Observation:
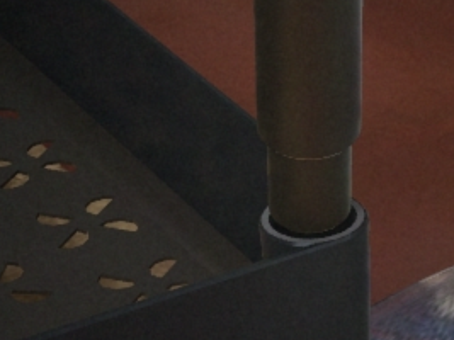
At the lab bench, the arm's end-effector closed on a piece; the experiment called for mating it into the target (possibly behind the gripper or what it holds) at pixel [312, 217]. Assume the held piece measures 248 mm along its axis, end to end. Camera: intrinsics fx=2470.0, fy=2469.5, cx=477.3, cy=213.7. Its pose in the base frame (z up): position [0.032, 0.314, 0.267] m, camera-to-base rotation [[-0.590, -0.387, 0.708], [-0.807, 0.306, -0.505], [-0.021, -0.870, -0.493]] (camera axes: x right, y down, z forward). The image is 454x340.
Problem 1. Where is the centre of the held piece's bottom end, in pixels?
(309, 208)

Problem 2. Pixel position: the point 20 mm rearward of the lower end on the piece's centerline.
(308, 113)

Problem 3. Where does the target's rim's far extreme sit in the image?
(311, 196)

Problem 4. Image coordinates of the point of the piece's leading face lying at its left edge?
(268, 209)

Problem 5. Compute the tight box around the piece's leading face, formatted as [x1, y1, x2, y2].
[269, 182, 350, 235]

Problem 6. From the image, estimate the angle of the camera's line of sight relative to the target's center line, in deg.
61°

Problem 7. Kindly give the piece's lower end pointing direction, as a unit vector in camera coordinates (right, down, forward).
[-0.04, 0.76, 0.65]

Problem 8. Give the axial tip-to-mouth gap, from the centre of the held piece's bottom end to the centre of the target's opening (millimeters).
1.8 mm

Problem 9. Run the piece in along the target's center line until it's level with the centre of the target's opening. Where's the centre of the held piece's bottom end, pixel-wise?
(310, 217)

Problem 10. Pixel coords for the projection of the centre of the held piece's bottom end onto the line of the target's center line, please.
(312, 207)

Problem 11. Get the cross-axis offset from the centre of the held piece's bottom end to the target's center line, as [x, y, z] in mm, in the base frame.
[0.0, -0.5, 0.0]

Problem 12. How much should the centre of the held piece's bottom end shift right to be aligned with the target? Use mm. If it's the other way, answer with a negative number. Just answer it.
0.4

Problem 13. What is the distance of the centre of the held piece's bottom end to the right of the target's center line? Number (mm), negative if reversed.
-0.4

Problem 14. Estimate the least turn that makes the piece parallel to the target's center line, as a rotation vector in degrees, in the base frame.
[4, 11, 0]

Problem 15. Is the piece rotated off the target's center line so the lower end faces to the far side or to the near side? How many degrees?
Far side, 11°

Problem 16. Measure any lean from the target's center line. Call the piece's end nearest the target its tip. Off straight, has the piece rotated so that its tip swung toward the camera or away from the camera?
Away from the camera

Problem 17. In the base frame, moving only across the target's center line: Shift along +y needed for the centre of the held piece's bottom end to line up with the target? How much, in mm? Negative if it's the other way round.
-0.5

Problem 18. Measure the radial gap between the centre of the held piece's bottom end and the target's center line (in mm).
0.5 mm
